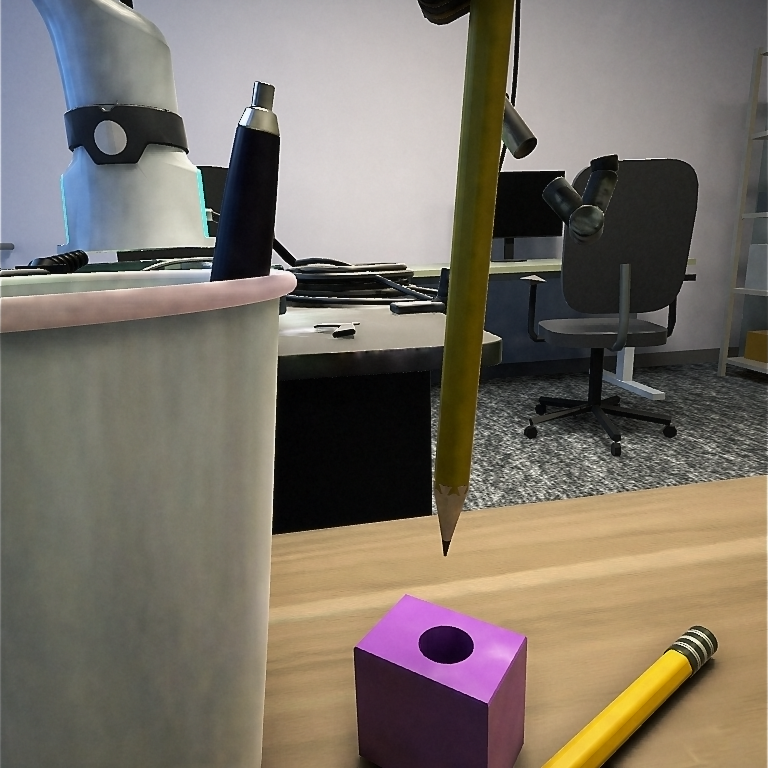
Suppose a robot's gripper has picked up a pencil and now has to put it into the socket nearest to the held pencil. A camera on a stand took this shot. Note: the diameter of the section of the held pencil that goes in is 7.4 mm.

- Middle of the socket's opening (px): [445, 643]
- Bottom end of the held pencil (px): [445, 555]
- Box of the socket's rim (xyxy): [418, 625, 473, 664]
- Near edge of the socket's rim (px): [446, 664]
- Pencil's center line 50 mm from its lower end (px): [464, 321]
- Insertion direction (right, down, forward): [0.03, 0.97, 0.24]
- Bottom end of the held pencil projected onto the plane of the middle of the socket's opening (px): [445, 635]
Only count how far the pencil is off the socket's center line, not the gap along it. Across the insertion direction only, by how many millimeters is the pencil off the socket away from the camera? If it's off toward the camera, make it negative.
+2.8 mm
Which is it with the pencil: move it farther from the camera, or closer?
Move it closer to the camera, 2.8 mm.
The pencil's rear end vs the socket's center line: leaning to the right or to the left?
Right
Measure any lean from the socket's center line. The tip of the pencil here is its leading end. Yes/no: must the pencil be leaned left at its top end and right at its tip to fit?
yes
